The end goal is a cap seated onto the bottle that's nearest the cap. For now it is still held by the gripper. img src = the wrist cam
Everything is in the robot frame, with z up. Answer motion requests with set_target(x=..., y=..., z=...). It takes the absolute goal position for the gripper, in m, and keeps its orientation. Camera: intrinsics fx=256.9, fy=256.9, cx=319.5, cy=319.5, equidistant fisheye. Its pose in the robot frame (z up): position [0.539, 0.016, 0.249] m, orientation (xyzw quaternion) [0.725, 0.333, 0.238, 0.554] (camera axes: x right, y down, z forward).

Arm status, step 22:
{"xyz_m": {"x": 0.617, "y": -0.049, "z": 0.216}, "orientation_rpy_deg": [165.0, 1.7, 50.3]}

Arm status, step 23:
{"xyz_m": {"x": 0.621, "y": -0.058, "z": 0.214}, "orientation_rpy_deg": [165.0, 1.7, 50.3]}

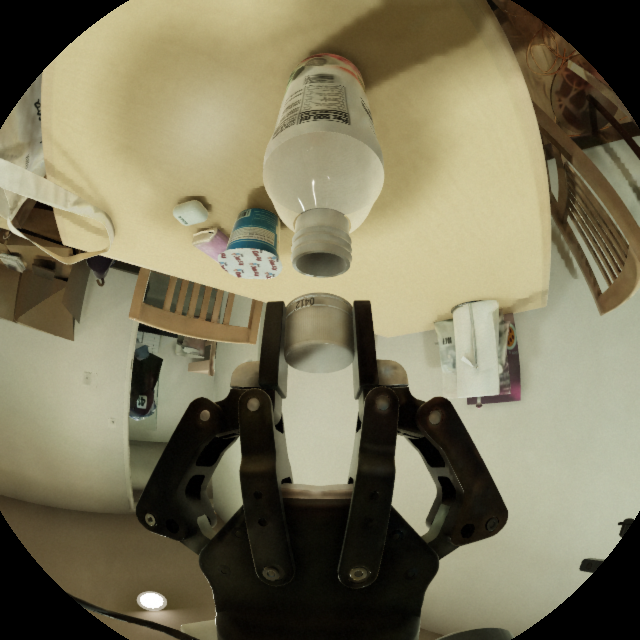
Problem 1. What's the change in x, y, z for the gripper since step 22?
{"x": 0.004, "y": -0.009, "z": -0.002}

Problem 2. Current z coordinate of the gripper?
0.214 m

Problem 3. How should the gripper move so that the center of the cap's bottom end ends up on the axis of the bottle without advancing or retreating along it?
set_target(x=0.610, y=-0.047, z=0.214)
